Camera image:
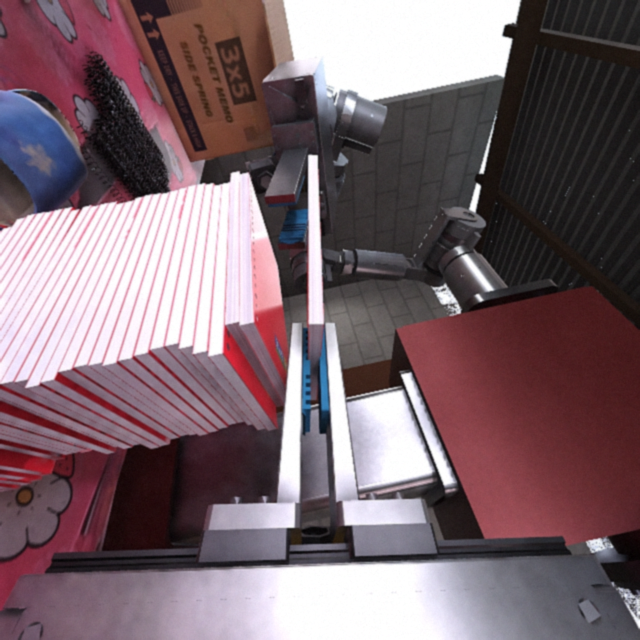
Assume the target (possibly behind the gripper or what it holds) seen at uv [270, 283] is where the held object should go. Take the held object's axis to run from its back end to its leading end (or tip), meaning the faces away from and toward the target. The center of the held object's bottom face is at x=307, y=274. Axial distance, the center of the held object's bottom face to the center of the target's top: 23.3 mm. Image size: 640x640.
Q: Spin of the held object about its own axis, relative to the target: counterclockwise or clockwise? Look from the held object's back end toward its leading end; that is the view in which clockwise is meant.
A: counterclockwise

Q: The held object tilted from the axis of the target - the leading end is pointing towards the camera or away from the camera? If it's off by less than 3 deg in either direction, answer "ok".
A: ok

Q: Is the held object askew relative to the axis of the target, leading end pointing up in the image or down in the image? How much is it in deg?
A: 13 deg up

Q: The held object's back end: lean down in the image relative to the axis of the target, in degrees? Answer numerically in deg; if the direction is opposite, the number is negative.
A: 13

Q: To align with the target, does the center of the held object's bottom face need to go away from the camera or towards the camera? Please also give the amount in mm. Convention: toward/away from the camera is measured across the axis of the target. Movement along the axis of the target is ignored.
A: Can't tell exactly from this view: somewhere between 14.0 mm towards and 6.0 mm away. I'd look again from closer, or from another side.

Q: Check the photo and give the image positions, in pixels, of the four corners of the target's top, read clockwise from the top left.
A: x=248, y=171, x=278, y=266, x=295, y=408, x=254, y=322

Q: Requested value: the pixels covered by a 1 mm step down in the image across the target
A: 1.6

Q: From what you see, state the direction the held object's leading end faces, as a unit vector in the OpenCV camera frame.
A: [-1.00, -0.01, -0.05]

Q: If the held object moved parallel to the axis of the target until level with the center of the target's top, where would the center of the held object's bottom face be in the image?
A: x=270, y=282

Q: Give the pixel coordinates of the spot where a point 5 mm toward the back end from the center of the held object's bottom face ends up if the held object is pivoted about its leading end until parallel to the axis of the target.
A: x=315, y=272
